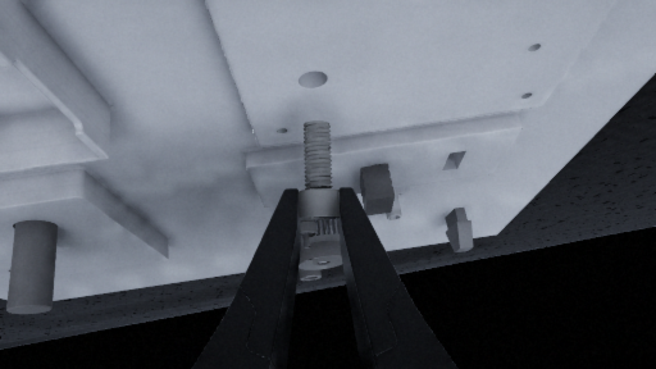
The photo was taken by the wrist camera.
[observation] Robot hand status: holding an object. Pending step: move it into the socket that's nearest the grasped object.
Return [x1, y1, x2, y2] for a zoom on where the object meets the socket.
[240, 20, 450, 230]
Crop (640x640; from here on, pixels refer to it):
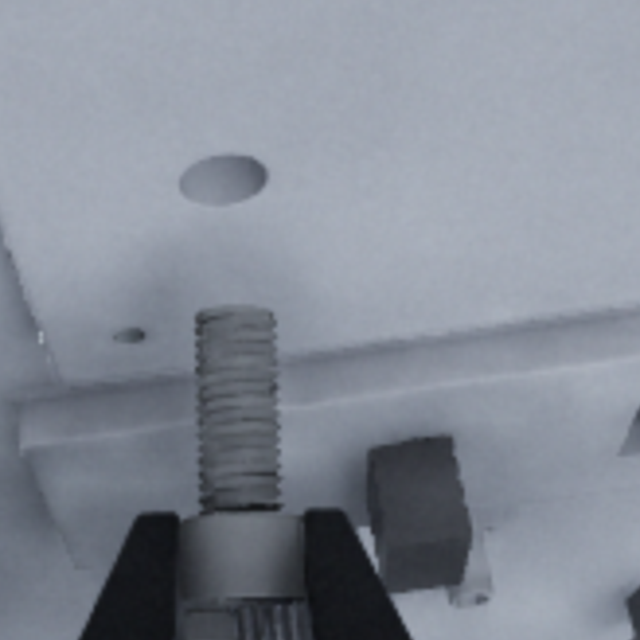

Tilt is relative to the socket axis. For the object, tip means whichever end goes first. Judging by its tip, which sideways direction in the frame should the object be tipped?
Left

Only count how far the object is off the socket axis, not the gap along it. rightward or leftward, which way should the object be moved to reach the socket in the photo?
rightward

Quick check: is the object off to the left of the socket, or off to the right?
It's off to the left.
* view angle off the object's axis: 76°
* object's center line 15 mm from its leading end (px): (239, 466)
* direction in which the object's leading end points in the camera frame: [-0.03, -0.99, 0.13]
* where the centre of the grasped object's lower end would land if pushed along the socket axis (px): (216, 189)
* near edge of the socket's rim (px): (219, 156)

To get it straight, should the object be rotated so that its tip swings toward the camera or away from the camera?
Away from the camera

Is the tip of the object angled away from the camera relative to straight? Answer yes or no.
no
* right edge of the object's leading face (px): (277, 314)
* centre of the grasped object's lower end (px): (235, 315)

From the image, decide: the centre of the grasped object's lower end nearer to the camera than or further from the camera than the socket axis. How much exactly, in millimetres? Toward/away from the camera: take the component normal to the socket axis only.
further, 1 mm
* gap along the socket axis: 15 mm
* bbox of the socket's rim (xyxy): [179, 155, 266, 207]
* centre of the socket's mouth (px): (223, 182)
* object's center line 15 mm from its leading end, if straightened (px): (256, 453)
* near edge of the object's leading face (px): (232, 304)
